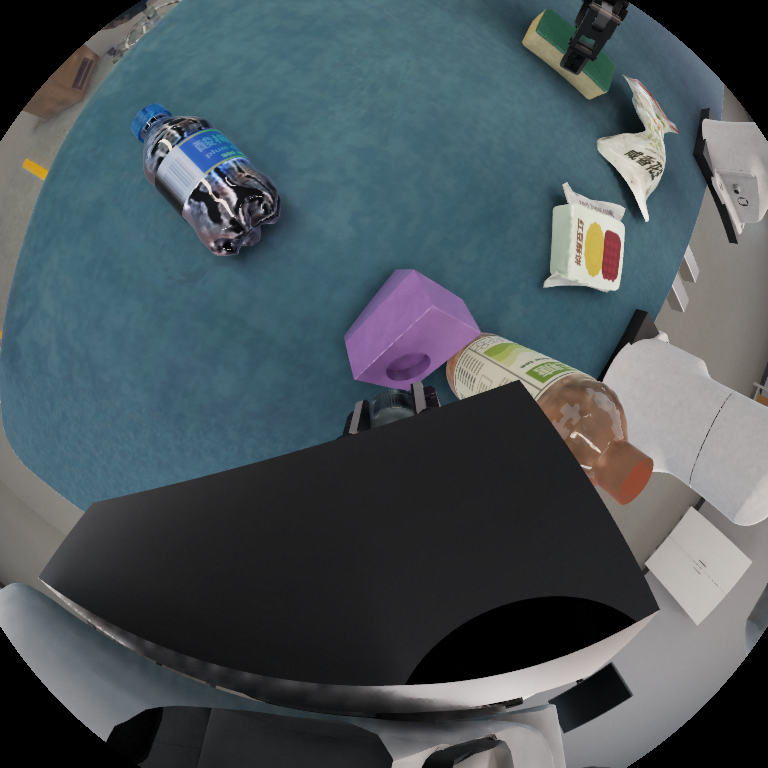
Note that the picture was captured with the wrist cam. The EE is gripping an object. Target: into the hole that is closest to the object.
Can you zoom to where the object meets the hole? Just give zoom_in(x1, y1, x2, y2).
zoom_in(300, 310, 470, 480)
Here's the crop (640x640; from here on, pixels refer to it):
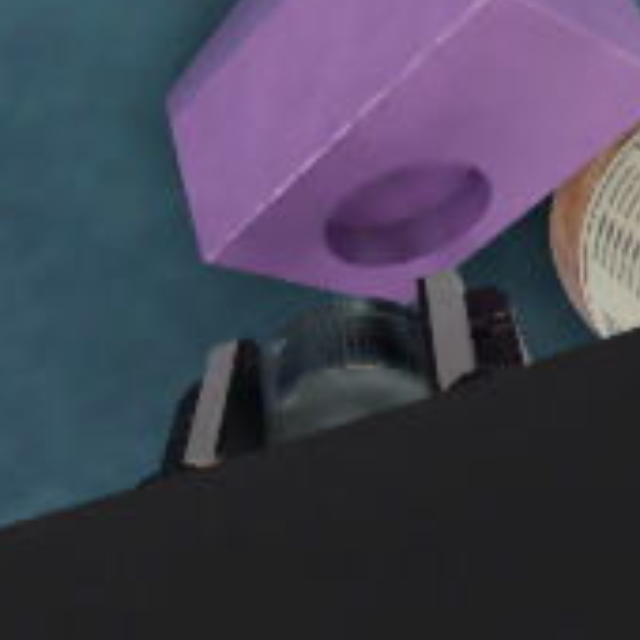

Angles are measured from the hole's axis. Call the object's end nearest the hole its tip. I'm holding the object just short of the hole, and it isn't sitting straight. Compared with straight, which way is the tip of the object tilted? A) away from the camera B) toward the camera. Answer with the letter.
A

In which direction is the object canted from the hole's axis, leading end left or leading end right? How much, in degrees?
7° right

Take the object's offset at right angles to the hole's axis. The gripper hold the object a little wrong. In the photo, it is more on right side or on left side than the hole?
Left side

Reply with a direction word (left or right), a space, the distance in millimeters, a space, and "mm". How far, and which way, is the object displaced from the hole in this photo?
left 17 mm

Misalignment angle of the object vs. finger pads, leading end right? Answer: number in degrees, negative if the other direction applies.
0

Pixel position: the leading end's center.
x=353, y=365

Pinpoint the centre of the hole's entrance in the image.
x=408, y=216

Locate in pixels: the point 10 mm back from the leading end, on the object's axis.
x=358, y=407

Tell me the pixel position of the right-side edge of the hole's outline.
x=491, y=188

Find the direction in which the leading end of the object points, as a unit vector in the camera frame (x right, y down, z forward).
[-0.05, -0.64, 0.77]

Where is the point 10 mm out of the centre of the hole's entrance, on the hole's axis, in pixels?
x=425, y=261

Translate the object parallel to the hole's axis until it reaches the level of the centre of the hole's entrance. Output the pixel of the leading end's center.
x=315, y=243
